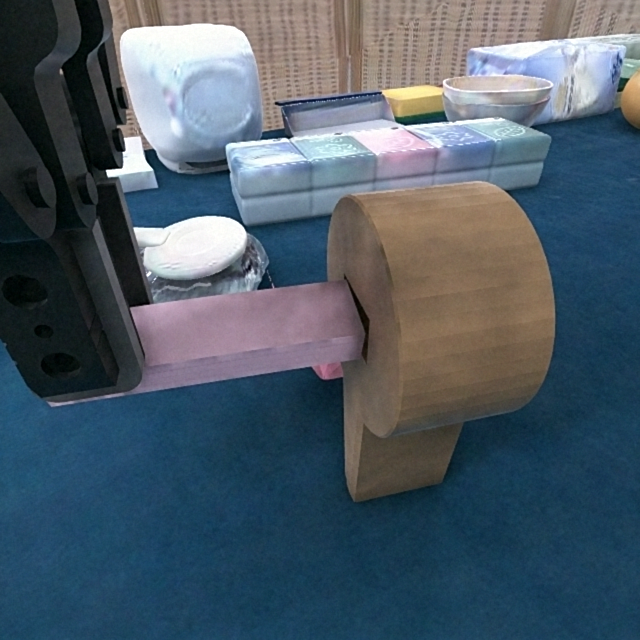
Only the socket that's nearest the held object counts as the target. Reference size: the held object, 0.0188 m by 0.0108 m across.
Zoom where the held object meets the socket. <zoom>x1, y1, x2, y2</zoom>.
<zoom>60, 140, 430, 510</zoom>
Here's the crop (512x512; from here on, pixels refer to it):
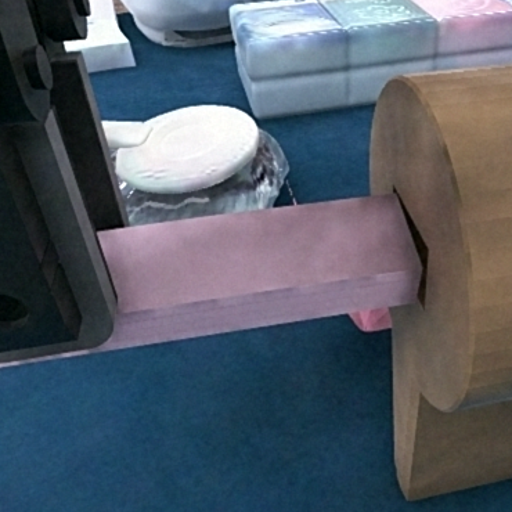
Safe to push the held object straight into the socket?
Not yet. Twist the held object 14 deg counterclockwise, as seen from its tail end. Then guide it straight in.
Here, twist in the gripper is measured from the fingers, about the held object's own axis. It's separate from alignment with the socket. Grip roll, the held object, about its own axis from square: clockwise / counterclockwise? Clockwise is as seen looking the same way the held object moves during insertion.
Clockwise
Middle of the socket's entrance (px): (408, 245)
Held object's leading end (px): (405, 247)
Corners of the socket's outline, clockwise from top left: (393, 184), (428, 249), (424, 311), (392, 242)
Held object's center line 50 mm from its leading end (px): (136, 284)
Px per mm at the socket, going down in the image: 5.2
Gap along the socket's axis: 1 mm
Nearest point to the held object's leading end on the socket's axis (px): (405, 246)
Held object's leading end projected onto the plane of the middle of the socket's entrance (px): (408, 246)
